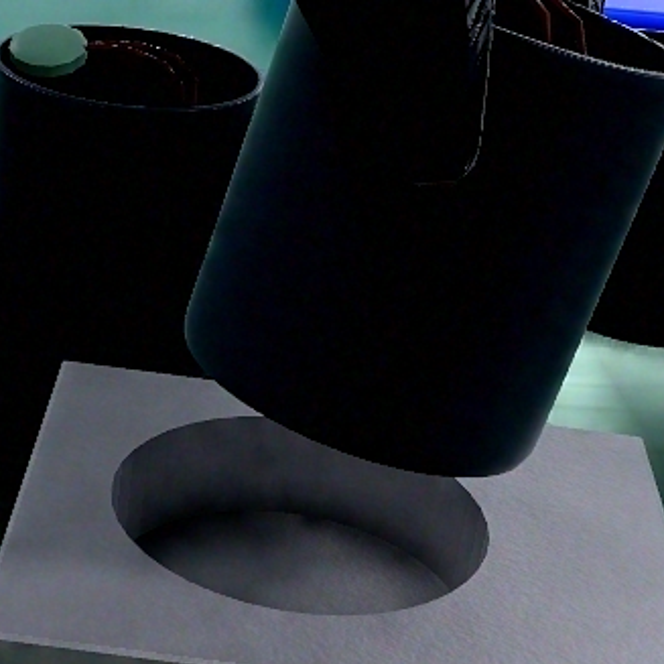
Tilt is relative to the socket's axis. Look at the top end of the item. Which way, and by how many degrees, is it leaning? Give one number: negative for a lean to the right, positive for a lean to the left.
-11°

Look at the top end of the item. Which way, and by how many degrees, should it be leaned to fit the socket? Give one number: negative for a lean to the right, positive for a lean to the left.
+11°

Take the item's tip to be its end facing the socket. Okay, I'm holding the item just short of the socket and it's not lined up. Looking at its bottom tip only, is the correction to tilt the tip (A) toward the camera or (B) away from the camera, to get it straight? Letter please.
B

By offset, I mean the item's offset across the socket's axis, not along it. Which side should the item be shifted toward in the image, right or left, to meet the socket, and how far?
Left, 6 mm

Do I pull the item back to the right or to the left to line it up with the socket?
left

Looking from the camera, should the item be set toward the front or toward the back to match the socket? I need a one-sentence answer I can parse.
It should be set toward the front.

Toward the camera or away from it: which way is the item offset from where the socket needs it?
Away
